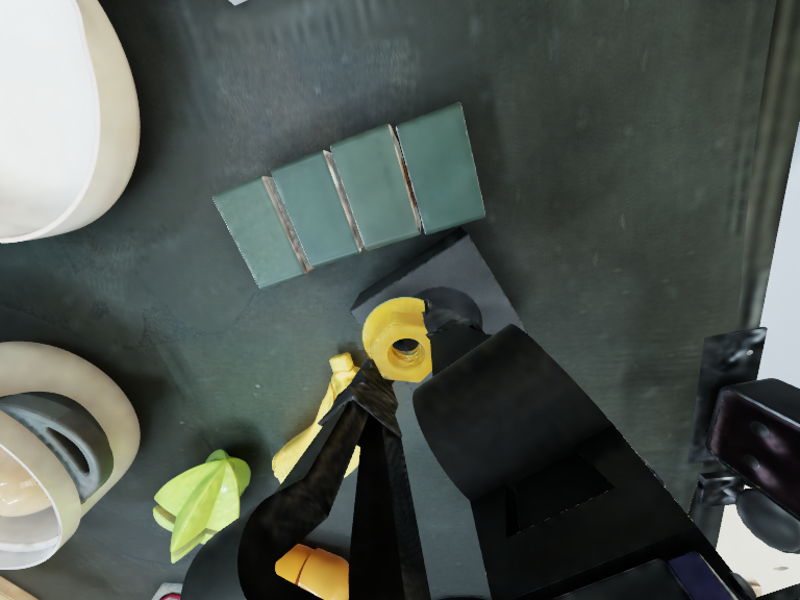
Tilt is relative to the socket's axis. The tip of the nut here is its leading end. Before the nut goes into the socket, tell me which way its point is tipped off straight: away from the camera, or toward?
Toward
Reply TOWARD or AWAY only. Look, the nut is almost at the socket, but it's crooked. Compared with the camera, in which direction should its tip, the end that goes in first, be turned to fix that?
AWAY
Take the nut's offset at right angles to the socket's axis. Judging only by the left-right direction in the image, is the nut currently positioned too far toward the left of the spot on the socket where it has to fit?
Yes
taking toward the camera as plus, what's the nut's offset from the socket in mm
+1.6 mm
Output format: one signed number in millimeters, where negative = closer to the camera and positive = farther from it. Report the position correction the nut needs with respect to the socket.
1.6
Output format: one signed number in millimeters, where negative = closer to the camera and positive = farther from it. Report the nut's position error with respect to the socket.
-1.6
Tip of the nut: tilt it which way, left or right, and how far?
4° to the right
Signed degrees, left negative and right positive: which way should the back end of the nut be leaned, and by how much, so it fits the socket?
-4°
